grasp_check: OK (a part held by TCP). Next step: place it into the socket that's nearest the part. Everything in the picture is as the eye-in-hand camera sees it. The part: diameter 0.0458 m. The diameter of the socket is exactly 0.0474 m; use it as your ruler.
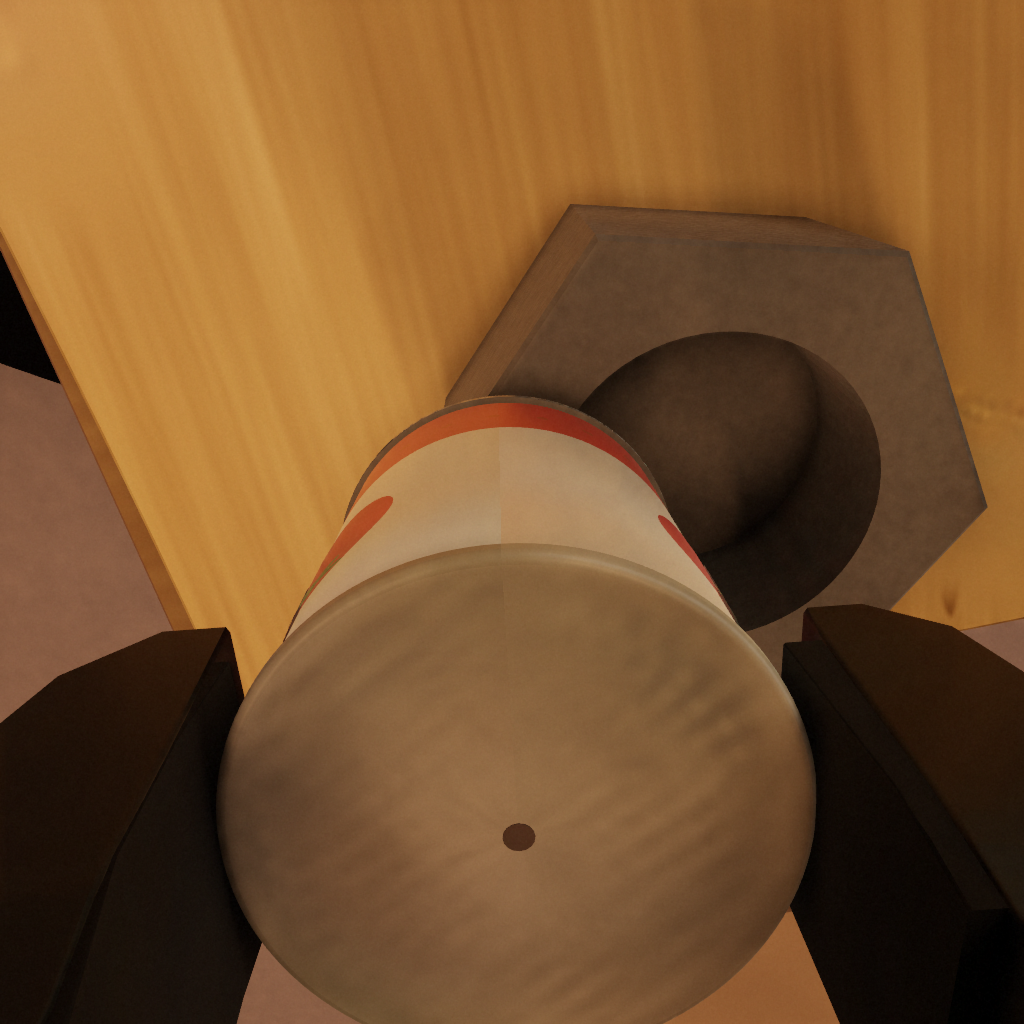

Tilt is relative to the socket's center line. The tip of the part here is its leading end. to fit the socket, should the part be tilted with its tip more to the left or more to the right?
right
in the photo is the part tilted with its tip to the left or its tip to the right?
left
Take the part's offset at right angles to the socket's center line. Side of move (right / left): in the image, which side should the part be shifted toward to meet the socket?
Right
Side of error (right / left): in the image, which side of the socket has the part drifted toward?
Left
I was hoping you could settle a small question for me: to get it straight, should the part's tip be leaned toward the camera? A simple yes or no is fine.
Yes
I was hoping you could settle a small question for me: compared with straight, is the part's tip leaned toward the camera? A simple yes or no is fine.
No
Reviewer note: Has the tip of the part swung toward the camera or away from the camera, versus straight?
The tip has swung 5.9° away from the camera.
